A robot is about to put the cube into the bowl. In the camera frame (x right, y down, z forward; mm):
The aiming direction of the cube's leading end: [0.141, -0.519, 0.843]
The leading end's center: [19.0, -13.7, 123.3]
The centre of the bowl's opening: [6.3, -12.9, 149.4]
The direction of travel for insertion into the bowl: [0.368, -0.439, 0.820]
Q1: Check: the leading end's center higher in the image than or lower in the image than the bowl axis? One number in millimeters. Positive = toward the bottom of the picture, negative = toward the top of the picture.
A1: -13.1
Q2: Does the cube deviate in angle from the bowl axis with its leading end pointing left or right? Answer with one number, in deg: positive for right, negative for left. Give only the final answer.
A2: -13
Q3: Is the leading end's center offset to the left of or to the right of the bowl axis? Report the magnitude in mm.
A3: right, 20.2 mm
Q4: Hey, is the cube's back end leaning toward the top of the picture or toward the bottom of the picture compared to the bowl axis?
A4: down
